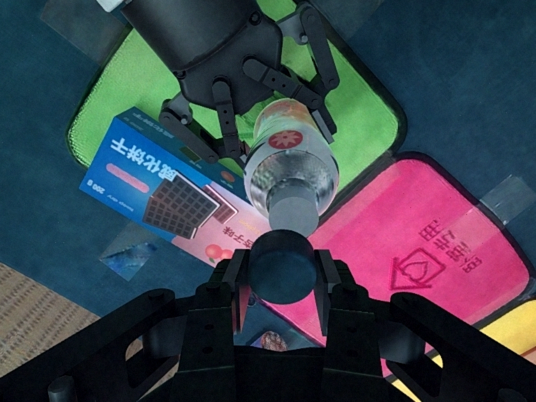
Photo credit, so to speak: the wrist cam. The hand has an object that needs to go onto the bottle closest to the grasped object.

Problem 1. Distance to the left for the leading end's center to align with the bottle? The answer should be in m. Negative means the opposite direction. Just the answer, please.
-0.0066
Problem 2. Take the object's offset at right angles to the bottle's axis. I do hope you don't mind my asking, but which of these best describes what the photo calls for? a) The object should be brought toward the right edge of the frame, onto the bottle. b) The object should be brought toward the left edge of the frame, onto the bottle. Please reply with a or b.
a
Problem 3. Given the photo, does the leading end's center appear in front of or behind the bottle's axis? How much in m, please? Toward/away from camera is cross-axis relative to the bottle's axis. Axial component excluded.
0.0080 m behind
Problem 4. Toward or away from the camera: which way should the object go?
Toward the camera
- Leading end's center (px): [282, 256]
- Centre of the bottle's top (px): [293, 219]
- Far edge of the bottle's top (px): [294, 241]
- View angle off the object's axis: 36 degrees
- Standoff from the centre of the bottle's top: 0.0224 m
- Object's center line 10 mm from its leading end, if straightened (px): [282, 269]
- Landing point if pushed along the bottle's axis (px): [281, 232]
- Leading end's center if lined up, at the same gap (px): [295, 242]
